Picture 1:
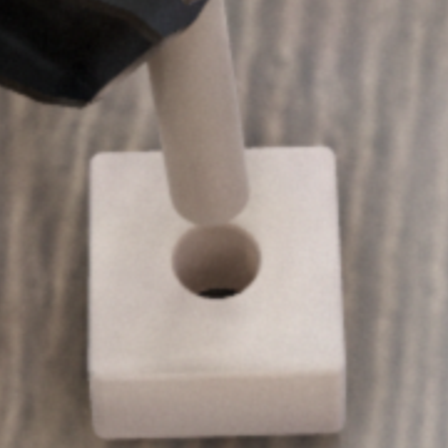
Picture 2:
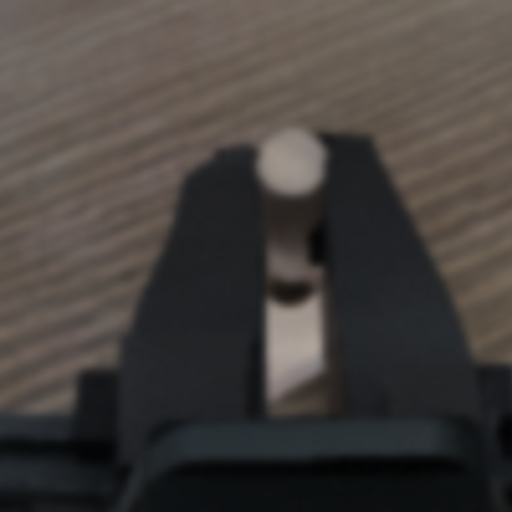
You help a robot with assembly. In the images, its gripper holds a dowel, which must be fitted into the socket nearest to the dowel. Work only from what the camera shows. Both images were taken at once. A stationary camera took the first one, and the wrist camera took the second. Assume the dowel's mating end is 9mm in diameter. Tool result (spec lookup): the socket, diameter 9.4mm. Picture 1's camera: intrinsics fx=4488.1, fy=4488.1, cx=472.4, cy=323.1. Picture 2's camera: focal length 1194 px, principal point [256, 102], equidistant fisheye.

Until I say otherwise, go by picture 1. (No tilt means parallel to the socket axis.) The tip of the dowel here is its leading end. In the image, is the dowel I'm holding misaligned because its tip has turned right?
Yes
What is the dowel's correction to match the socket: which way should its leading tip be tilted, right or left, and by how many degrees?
Left, 3 degrees
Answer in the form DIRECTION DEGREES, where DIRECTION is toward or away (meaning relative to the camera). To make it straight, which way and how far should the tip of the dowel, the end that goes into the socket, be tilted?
away 2
